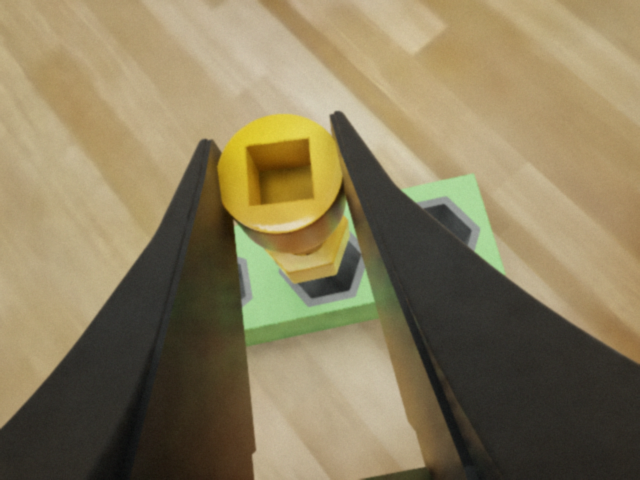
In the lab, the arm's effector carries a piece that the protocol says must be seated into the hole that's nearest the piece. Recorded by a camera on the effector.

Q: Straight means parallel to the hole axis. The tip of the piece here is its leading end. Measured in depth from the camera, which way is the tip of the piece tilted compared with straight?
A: Away from the camera

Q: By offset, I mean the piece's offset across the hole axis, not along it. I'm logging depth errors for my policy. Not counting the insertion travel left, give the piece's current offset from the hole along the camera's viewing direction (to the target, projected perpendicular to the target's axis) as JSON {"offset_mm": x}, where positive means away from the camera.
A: {"offset_mm": -1.9}

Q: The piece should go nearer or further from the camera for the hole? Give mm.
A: Further, 1.9 mm.

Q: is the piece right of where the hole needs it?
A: no
